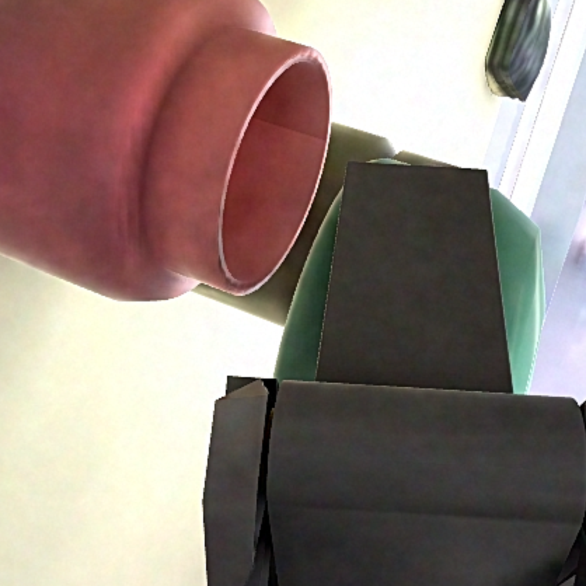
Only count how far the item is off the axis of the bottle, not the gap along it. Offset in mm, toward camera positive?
1.9 mm
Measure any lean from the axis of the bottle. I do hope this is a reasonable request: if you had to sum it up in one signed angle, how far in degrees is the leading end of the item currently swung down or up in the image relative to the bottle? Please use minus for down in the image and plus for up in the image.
-4°
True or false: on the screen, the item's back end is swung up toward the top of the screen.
True
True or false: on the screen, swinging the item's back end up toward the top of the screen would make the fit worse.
True
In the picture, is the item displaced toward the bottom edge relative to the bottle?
Yes
